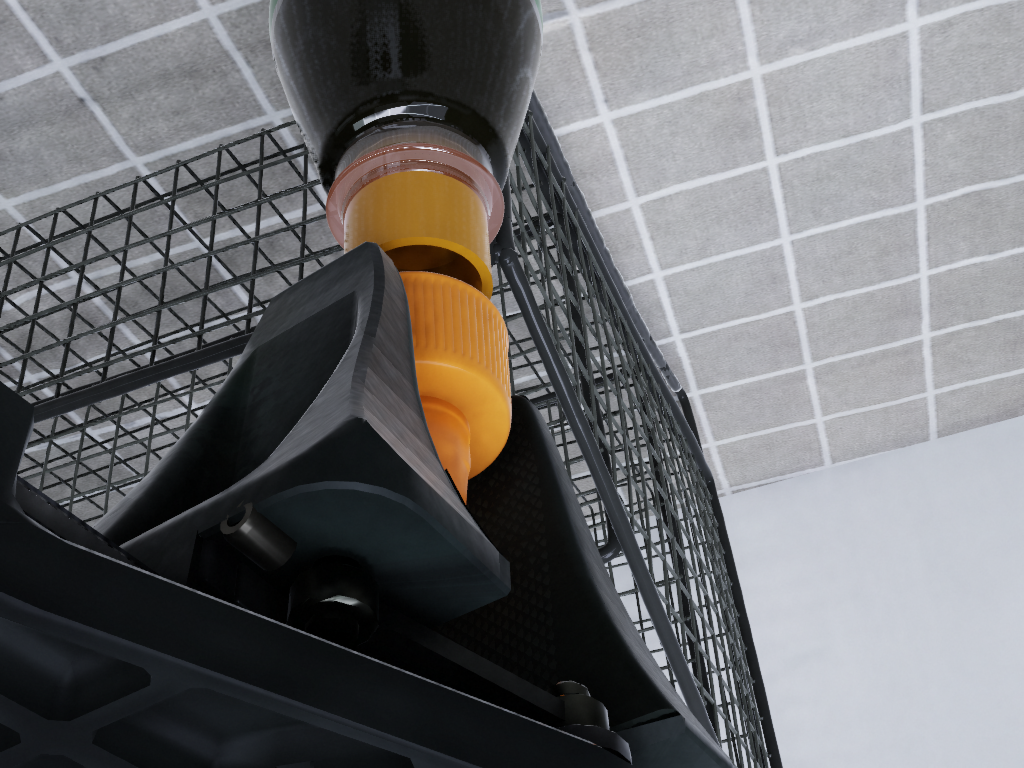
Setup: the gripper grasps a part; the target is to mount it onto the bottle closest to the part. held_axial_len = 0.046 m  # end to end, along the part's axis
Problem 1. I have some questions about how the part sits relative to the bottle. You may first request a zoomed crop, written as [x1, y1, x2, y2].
[170, 110, 520, 460]
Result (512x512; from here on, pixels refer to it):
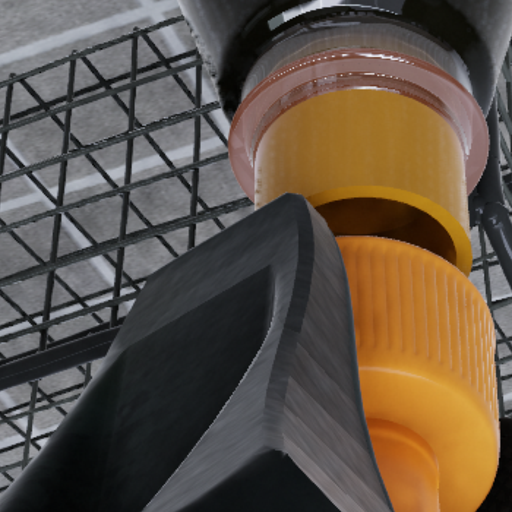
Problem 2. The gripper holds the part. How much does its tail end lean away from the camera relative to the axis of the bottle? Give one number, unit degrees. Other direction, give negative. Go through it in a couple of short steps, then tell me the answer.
If it were straight, the part would be seen about 50° from end-on
It's seen about 41° from end-on
Its tail end leans 50 - 41 = 9° toward the camera, so its leading end points away from the camera
So: -9
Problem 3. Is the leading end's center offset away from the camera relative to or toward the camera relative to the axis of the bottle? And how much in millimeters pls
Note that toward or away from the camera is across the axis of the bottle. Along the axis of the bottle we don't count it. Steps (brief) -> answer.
Leading end at (354, 345), bottle at (364, 263)
Gap along the axis ≈ 10.3 mm
Pushed straight on, it lands at (351, 277)
Its miss has a component of 13.6 px away from the camera
Scale that way ≈ 5.84 px/mm
Offset = 13.6 / 5.84 = 2.3 mm
So: away, 2.3 mm
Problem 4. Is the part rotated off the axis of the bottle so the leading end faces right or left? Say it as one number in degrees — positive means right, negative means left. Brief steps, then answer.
Leading end at (354, 345)
10 mm back along its center line: (357, 406)
If it were straight, that would be at (356, 416)
The difference has a component of 1.0 px right
At about 9.25 px/mm, that's 1.0 / 9.25 = 0.1 mm
Its tail end leans asin(0.1 / 10) = 1° that way, so its leading end points left
So: -1
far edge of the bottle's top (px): (366, 334)
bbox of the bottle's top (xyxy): [254, 185, 473, 334]
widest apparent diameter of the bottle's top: 219 px
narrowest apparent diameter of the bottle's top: 147 px
